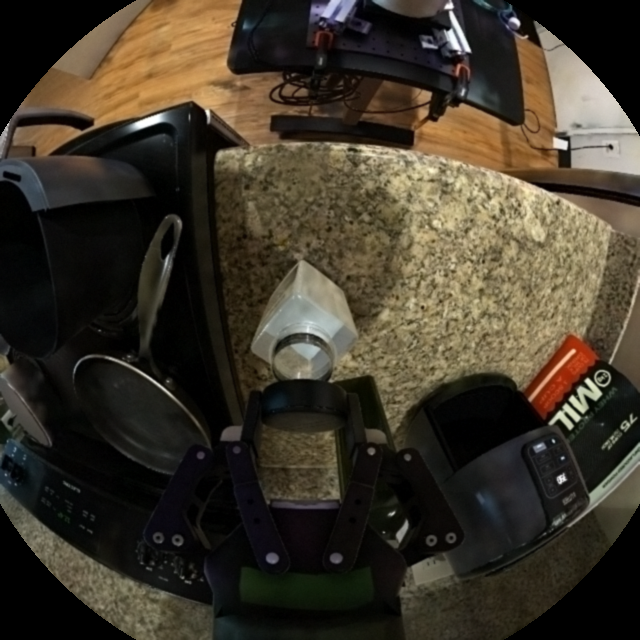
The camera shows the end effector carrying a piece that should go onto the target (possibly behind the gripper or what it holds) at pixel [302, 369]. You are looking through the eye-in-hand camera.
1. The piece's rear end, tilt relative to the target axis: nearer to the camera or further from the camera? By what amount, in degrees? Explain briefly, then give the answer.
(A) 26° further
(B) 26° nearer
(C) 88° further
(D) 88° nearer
Leading end at [304, 396]
10 mm back along its center line: [304, 410]
If it were straight, that would be at [304, 406]
The difference has a component of 4.8 px further from the camera
At about 1.09 px/mm, that's 4.8 / 1.09 = 4.4 mm
Its rear end leans asin(4.4 / 10) = 26° that way, so its leading end points nearer to the camera
Answer: A

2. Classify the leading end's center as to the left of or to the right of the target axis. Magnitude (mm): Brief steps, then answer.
Leading end at [304, 396], target at [302, 369]
Gap along the axis ≈ 30.6 mm
Pushed straight on, it lands at [305, 368]
Its miss has a component of 2.8 px to the right
Scale that way ≈ 1.33 px/mm
Offset = 2.8 / 1.33 = 2.1 mm
Answer: 2.1 mm right

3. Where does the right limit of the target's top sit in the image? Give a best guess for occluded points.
[334, 370]

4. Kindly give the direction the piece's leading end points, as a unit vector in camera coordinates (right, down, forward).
[-0.01, -0.79, 0.62]

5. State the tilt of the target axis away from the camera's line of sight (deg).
37
